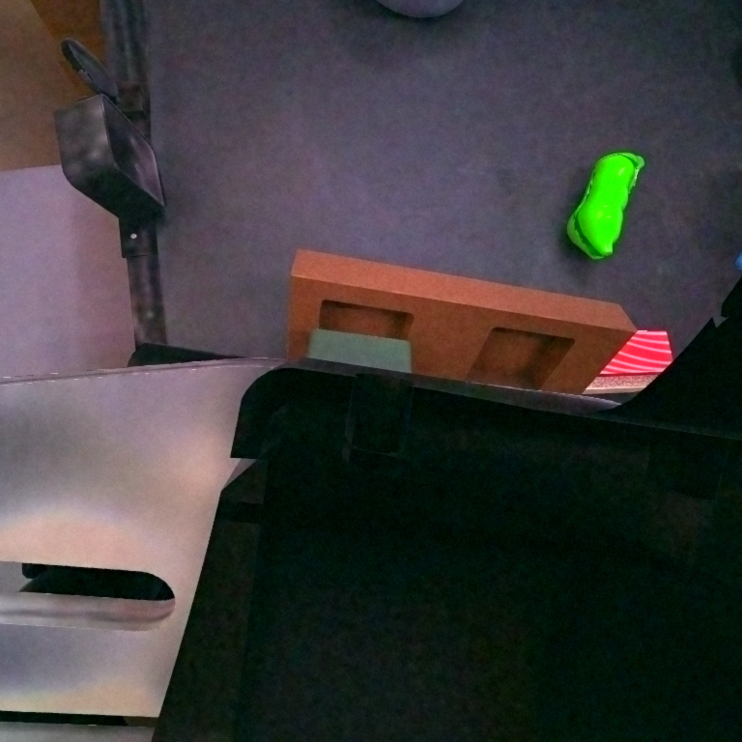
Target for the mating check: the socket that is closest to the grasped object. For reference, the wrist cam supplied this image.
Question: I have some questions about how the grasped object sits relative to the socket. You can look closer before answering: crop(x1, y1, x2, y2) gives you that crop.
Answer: crop(210, 260, 430, 480)
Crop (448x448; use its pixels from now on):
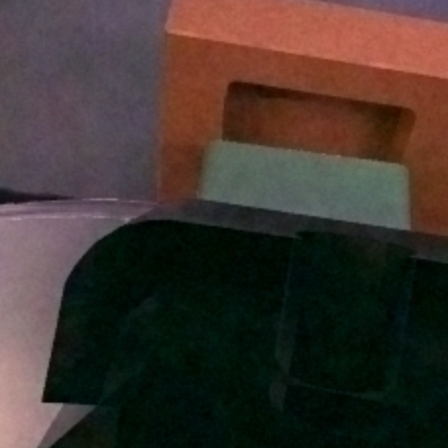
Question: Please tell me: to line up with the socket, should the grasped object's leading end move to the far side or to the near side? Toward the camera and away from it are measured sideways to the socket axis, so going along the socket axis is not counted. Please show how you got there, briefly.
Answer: Leading end at [297, 214], socket at [308, 166]
Gap along the axis ≈ 16.6 mm
Pushed straight in, it lands at [300, 158]
Its miss has a component of 7.1 px to the near side
Scale that way ≈ 3.52 px/mm
Offset = 7.1 / 3.52 = 2.0 mm
Answer: Far side
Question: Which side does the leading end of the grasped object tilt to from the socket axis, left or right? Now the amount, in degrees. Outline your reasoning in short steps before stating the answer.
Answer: Leading end at [297, 214]
10 mm back along its center line: [294, 255]
If it were straight, that would be at [295, 252]
The difference has a component of 1.2 px left
At about 5.29 px/mm, that's 1.2 / 5.29 = 0.2 mm
Its tail end leans asin(0.2 / 10) = 1° that way, so its leading end points right
Answer: 1 degree right
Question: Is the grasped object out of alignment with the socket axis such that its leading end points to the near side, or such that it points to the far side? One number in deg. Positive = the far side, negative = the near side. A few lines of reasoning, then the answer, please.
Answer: If it were straight, the grasped object would be seen about 45° from end-on
It's seen about 51° from end-on
Its tail end leans 51 - 45 = 6° to the far side, so its leading end points to the near side
Answer: -6
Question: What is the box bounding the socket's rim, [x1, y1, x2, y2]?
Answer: [210, 79, 418, 238]
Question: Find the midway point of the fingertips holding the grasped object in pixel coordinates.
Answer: [291, 282]
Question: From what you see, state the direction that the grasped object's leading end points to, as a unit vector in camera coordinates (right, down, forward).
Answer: [0.04, -0.79, 0.62]
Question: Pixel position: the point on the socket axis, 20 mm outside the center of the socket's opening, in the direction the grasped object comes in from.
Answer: [305, 234]
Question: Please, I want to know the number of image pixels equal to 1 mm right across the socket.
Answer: 4.7
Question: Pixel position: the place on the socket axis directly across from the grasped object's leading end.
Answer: [305, 222]
